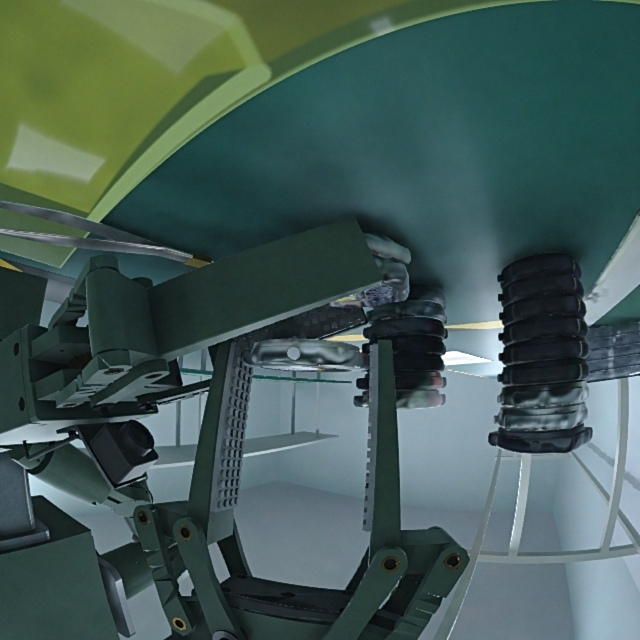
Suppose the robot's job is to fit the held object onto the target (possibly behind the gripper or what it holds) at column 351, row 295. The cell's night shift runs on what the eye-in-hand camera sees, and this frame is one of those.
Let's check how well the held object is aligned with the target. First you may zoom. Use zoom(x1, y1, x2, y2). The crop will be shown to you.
zoom(250, 170, 560, 480)
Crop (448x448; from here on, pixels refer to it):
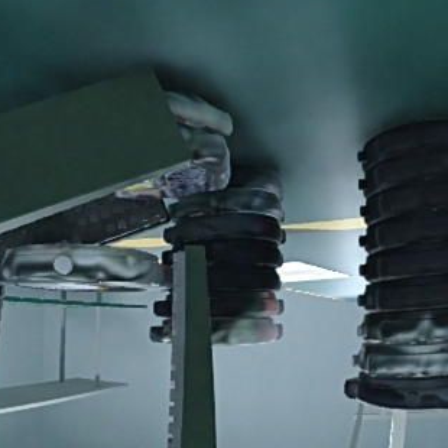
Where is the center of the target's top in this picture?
(146, 181)
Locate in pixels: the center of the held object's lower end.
(82, 254)
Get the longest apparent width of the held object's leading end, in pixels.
153 px
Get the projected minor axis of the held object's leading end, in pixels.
20 px
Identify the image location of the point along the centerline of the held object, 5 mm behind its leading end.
(81, 272)
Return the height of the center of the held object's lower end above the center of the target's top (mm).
20.4 mm
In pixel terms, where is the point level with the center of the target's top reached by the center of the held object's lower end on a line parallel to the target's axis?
(84, 184)
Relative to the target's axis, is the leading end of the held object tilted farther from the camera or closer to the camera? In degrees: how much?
0°
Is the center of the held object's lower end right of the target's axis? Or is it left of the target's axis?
Left
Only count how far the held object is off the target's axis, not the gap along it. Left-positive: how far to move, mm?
-17.9 mm
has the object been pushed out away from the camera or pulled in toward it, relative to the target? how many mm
pushed out away from the camera, 4.1 mm
